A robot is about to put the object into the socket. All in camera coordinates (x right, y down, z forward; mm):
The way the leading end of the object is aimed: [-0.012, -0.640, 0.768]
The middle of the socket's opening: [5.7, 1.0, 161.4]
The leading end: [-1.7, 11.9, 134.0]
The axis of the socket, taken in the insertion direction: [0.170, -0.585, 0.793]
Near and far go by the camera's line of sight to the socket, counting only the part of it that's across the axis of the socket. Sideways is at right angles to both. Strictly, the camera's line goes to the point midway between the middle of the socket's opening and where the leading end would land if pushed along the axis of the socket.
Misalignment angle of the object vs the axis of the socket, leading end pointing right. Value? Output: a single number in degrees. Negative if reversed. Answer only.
-10.9
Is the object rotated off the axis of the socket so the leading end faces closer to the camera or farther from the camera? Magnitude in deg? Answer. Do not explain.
1.4 deg closer
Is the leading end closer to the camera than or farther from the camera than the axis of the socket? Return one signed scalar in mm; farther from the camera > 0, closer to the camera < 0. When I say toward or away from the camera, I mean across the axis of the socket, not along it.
-6.9
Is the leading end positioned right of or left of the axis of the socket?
left
